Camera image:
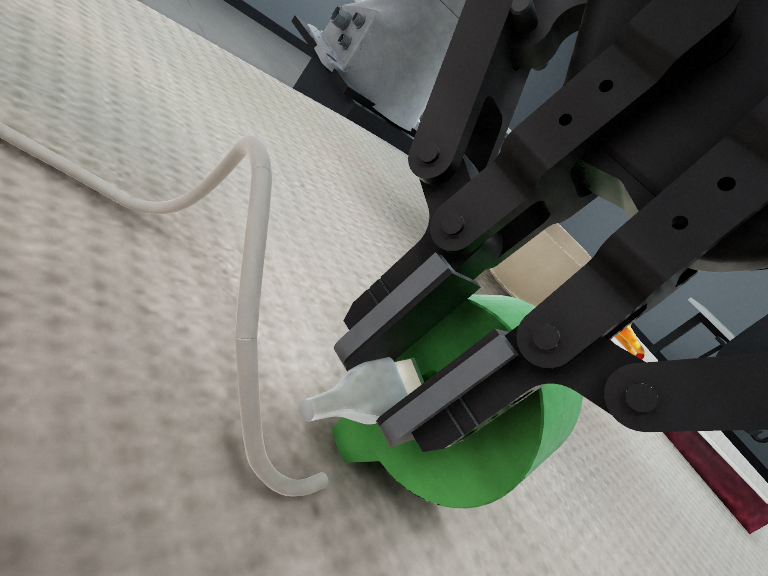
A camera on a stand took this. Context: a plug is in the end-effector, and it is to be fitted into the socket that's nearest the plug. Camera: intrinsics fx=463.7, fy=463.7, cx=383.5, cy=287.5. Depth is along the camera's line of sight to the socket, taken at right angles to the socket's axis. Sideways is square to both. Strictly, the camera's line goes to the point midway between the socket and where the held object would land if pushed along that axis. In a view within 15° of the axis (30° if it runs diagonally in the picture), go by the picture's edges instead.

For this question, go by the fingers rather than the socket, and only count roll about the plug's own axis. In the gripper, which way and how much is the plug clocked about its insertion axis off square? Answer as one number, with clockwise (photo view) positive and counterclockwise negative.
14°
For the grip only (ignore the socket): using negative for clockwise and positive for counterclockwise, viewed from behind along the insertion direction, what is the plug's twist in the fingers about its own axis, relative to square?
-14°
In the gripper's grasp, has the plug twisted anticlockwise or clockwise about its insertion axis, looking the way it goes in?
Clockwise
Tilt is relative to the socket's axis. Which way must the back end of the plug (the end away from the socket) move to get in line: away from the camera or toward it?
Toward it
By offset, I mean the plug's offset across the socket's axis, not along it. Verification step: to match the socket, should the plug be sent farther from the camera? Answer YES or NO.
NO
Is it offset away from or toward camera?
Away
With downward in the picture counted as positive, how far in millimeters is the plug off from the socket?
-6.8 mm
